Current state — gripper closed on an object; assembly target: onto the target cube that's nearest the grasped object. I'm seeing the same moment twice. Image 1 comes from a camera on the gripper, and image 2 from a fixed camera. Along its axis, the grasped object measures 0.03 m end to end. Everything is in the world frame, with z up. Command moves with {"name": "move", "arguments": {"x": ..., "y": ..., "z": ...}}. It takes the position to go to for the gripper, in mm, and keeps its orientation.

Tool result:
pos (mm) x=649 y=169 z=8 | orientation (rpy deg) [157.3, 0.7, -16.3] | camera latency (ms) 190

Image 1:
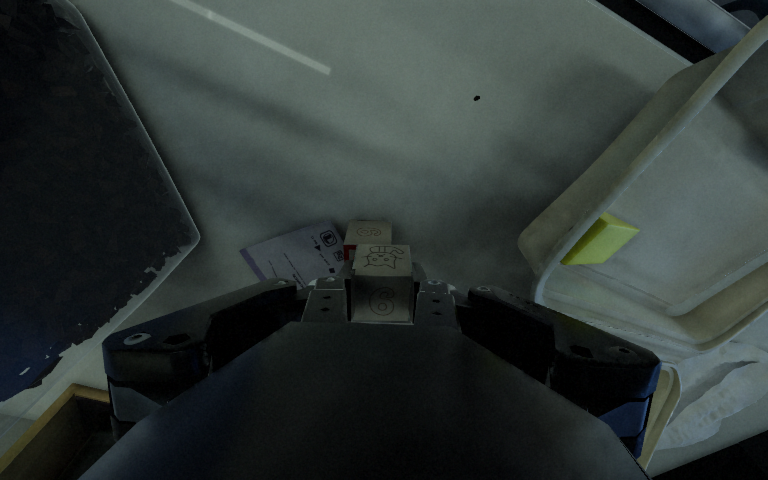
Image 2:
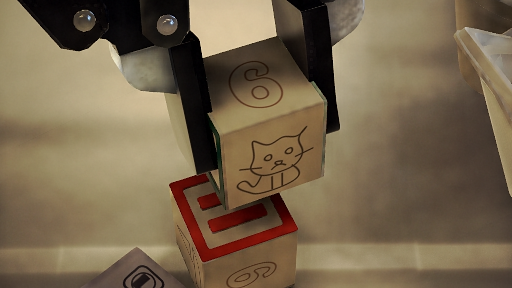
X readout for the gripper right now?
649
